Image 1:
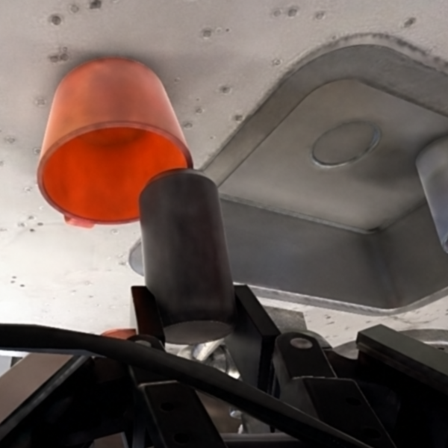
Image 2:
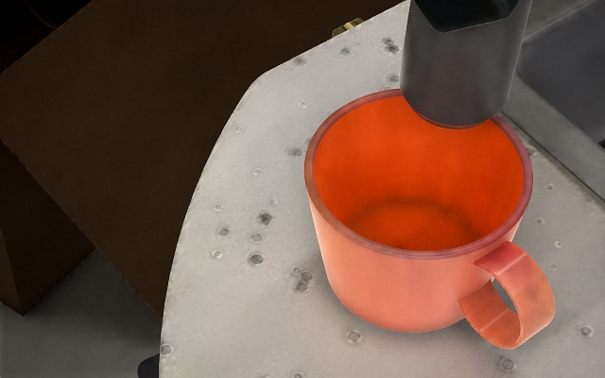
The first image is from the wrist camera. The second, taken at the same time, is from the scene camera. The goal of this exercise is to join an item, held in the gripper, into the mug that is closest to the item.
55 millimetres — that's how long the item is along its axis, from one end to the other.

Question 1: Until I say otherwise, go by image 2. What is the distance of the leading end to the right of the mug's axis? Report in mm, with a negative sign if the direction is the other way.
6.3
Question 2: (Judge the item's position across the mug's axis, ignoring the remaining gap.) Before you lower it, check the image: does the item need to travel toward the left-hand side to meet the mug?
Yes
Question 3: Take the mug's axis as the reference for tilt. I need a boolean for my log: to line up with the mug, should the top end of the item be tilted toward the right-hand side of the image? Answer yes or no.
no
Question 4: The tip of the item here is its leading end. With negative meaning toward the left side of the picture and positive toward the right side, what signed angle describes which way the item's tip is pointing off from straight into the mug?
-3°
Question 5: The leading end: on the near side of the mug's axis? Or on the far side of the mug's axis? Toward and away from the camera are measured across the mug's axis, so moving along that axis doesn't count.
Far side
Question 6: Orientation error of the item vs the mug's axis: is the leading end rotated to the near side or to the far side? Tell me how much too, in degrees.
2 deg to the far side
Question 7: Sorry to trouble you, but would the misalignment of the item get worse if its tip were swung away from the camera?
Yes
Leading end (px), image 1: [176, 188]
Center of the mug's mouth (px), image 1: [115, 180]
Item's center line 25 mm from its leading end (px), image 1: [184, 249]
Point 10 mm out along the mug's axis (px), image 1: [116, 202]
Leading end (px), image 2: [451, 94]
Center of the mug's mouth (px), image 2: [418, 167]
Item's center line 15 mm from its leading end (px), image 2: [460, 53]
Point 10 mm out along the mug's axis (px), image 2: [421, 140]
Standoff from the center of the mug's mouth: 5.9 mm
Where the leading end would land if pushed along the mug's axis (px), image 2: [449, 110]
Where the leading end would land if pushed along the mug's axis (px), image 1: [175, 175]
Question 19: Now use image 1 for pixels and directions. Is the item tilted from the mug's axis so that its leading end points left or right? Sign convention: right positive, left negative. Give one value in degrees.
1
